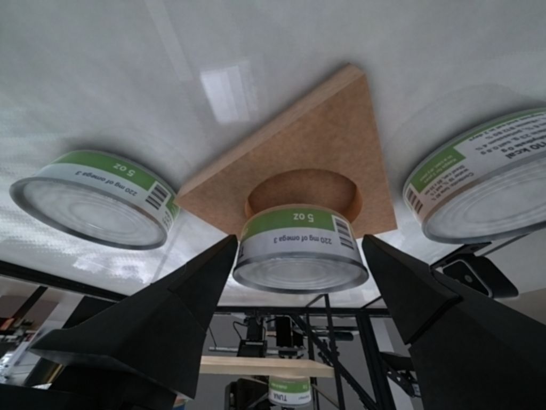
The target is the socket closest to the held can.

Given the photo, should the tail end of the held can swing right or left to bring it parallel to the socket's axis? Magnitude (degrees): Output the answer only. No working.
1 deg right
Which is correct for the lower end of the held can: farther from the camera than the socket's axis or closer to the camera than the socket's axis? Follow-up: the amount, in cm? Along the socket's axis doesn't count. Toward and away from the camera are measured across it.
1.50 cm farther
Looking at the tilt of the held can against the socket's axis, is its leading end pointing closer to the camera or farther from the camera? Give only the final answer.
Closer
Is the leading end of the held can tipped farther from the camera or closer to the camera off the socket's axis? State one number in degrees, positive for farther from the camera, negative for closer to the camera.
-2
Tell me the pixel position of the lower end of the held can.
(294, 234)
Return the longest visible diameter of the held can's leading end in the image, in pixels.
105
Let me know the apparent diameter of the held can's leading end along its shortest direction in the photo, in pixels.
52
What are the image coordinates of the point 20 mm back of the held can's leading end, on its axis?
(296, 259)
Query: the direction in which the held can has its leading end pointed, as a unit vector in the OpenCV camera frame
[0.04, -0.78, 0.63]
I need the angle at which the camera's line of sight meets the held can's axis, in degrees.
62
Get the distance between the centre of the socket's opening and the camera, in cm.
12.4 cm
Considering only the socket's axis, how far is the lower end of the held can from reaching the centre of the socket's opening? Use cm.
0.82 cm
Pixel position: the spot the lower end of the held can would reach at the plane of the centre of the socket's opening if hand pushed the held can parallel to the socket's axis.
(294, 225)
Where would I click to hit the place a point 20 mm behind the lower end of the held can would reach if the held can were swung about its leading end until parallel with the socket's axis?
(296, 259)
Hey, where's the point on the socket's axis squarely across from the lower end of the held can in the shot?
(302, 223)
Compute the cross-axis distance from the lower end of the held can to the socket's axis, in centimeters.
1.63
